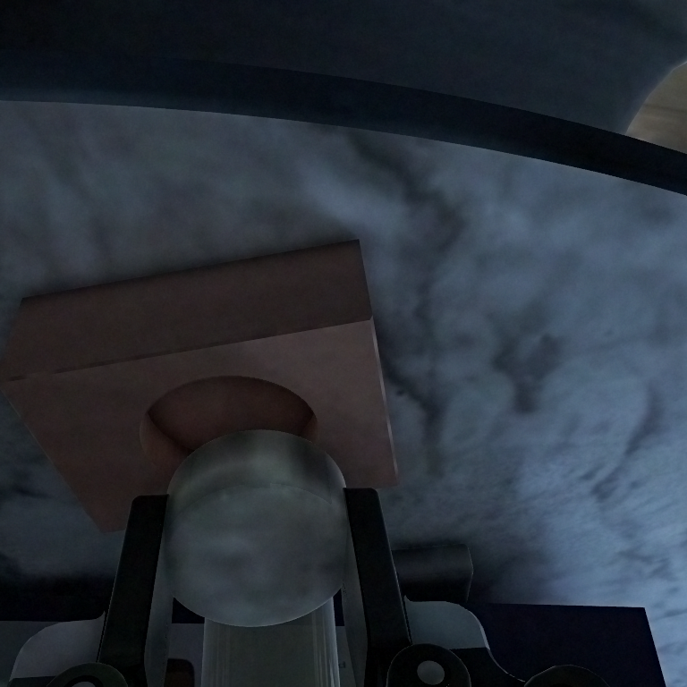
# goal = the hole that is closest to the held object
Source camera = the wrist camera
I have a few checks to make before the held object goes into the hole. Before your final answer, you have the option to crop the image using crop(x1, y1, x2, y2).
crop(20, 250, 440, 670)
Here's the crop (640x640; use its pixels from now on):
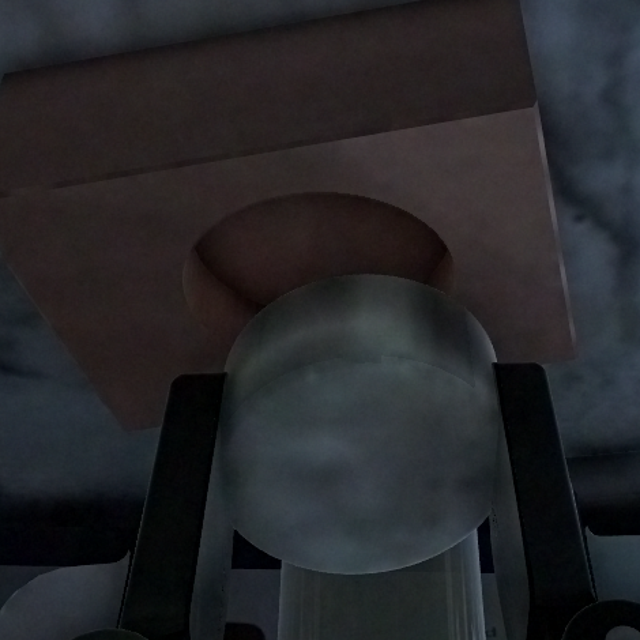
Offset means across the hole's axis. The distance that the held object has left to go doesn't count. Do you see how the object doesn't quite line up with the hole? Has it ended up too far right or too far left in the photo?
It's ended up too far right.
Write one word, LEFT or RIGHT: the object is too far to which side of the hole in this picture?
RIGHT
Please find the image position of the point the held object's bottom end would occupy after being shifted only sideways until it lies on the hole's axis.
(319, 359)
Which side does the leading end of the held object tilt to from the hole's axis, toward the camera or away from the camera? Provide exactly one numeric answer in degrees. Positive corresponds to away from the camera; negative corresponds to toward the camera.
14
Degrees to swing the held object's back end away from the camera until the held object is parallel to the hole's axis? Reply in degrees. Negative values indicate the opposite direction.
14
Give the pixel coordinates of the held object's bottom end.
(362, 384)
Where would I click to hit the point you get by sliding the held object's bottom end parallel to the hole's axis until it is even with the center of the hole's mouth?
(362, 311)
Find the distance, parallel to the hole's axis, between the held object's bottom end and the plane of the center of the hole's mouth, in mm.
12.3 mm
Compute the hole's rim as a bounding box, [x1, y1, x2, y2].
[182, 192, 455, 366]
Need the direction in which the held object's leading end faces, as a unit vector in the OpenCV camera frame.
[-0.12, -0.49, 0.87]
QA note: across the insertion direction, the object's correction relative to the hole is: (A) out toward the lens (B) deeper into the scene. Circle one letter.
A
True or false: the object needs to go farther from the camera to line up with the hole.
False
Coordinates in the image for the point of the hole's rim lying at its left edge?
(182, 287)
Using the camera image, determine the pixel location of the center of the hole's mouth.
(321, 286)
